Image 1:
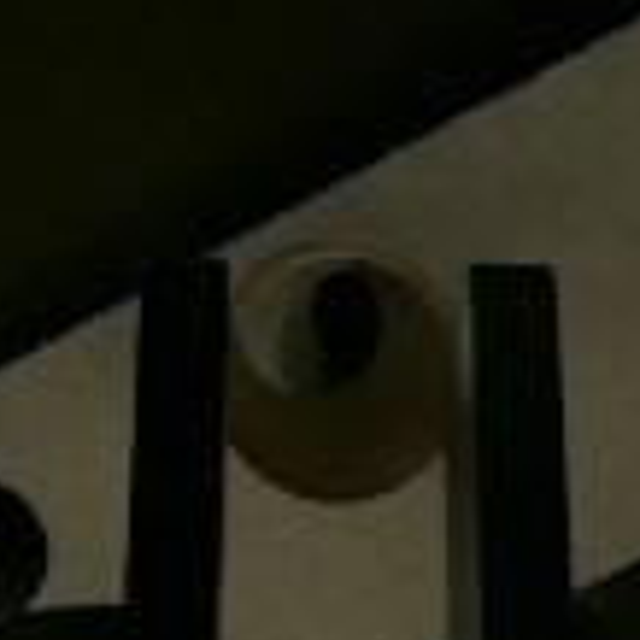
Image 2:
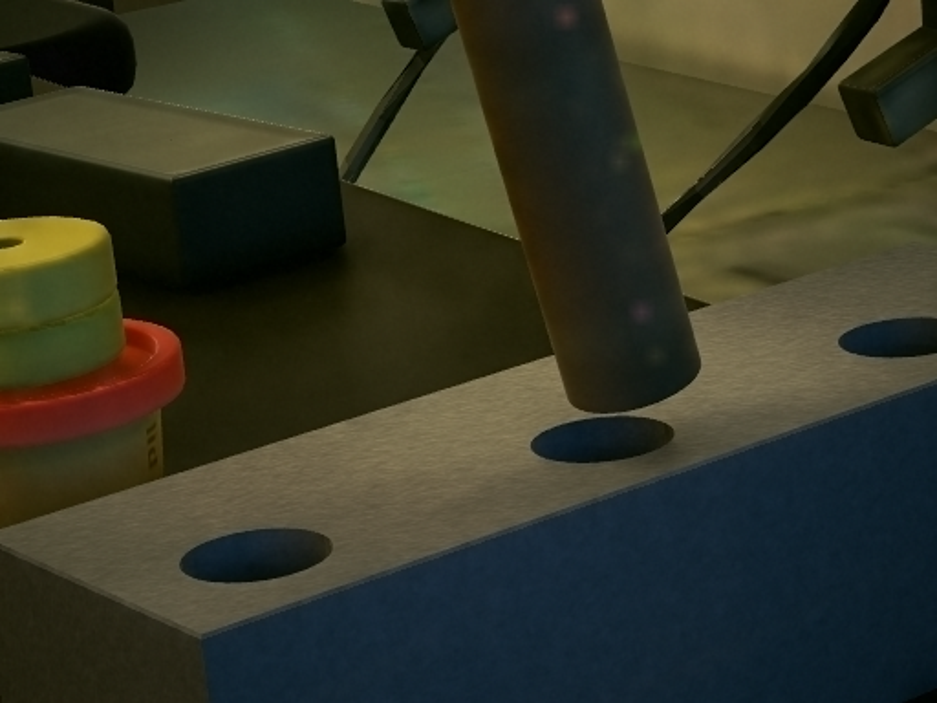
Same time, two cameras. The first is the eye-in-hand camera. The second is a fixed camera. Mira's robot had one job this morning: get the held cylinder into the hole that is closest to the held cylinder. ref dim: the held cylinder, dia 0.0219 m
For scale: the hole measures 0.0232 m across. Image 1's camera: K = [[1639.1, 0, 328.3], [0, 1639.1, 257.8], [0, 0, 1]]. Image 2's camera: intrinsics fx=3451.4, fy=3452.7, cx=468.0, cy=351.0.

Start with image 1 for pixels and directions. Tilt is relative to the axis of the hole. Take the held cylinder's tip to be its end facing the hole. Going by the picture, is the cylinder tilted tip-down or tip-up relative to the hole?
tip-down

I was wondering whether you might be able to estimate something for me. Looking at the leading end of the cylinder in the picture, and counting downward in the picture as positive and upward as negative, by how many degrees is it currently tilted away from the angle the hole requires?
+6°

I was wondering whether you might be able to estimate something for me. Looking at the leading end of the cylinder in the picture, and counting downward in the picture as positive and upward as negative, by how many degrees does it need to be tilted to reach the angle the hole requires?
-6°

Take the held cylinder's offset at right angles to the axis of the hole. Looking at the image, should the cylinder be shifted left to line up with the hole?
No

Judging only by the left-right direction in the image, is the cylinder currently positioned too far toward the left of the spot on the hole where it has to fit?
Yes

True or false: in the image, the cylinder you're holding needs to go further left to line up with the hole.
False

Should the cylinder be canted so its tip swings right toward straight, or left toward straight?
Right

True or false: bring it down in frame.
True
